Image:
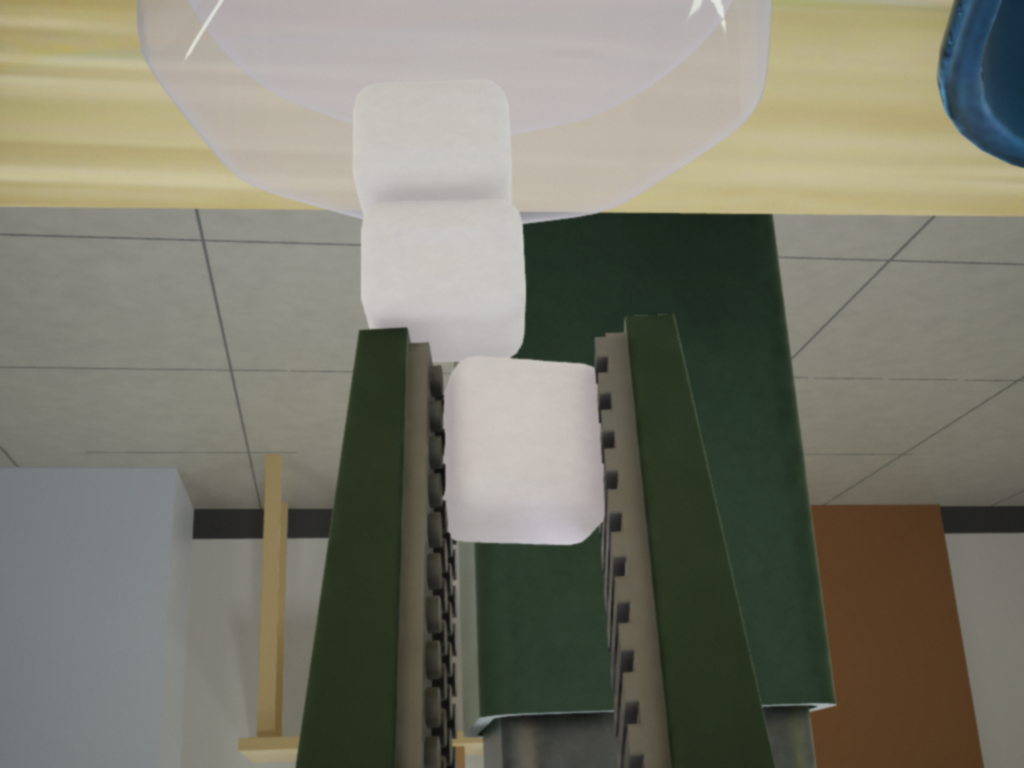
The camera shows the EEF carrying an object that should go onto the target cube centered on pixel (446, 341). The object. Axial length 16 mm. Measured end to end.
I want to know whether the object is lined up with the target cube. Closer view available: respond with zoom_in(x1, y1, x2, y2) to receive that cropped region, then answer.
zoom_in(300, 160, 830, 690)
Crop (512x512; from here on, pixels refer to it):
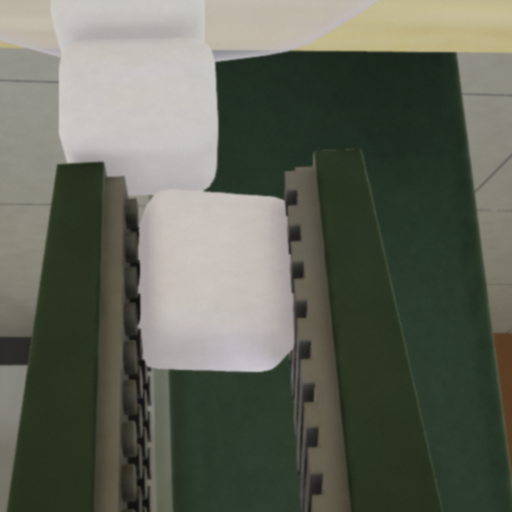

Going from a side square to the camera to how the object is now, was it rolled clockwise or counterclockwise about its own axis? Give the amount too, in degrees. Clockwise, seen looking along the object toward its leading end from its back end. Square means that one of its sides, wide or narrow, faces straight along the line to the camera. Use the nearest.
Clockwise, 13°

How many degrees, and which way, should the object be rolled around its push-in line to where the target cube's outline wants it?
11° counterclockwise.

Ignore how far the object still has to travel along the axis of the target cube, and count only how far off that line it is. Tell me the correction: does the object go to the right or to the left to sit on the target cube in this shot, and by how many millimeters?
To the left, 7 millimeters

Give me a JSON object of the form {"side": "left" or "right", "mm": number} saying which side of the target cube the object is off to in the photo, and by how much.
{"side": "right", "mm": 7}

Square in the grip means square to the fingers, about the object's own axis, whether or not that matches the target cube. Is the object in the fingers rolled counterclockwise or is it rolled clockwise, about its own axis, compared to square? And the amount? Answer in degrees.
Clockwise, 14°

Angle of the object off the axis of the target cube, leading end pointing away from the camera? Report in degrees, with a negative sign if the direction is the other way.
7

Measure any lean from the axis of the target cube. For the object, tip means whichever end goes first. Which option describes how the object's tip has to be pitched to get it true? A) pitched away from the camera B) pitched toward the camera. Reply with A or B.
B

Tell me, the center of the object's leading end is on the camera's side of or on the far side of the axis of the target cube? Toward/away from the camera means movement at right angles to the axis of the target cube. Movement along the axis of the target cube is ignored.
Far side

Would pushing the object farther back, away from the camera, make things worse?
Yes

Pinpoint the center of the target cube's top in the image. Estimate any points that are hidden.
(141, 175)

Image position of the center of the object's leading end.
(213, 212)

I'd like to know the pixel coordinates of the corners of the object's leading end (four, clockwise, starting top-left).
(150, 179), (299, 189), (270, 241), (132, 233)

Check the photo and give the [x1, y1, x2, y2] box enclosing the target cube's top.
[63, 143, 214, 202]

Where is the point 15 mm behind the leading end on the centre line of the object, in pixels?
(219, 344)

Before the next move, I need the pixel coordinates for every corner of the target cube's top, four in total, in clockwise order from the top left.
(63, 148), (214, 143), (211, 198), (77, 202)

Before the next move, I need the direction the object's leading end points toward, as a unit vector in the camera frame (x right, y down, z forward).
[-0.03, -0.89, 0.46]

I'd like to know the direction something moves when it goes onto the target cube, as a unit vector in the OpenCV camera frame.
[-0.04, -0.94, 0.34]

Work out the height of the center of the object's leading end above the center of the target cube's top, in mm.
3 mm

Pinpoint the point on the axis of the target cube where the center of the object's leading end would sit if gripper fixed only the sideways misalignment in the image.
(142, 205)

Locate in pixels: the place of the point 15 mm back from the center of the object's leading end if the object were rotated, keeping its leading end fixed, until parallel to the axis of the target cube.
(219, 350)

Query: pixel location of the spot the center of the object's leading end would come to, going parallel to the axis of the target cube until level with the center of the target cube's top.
(212, 182)
